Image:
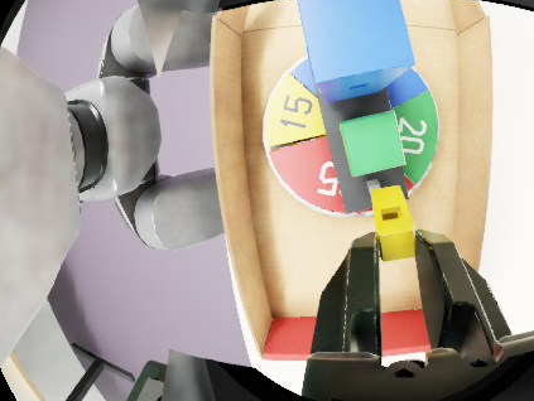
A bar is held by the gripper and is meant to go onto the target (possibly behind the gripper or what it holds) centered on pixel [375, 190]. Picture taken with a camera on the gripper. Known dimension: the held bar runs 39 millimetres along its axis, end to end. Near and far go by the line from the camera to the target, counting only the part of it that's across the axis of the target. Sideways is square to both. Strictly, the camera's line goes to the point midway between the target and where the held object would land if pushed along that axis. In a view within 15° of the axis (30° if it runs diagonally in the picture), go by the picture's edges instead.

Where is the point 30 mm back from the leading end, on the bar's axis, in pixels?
[395, 233]

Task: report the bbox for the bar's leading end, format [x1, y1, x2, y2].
[370, 184, 402, 215]

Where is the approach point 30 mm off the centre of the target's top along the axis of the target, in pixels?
[383, 205]

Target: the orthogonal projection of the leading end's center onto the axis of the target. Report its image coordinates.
[381, 201]

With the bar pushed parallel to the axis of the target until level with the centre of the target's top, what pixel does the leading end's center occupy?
[380, 189]

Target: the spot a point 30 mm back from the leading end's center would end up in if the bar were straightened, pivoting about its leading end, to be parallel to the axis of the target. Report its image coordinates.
[399, 221]

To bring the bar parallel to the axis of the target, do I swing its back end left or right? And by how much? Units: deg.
Right, 7°

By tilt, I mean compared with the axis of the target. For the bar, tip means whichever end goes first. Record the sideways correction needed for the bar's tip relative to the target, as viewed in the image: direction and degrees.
Left, 7°

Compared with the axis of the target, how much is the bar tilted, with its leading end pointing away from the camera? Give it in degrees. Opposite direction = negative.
-7

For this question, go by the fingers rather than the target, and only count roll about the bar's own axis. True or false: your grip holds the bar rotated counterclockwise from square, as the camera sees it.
True

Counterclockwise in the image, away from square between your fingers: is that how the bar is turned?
Yes

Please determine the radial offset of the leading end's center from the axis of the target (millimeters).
2.8 mm
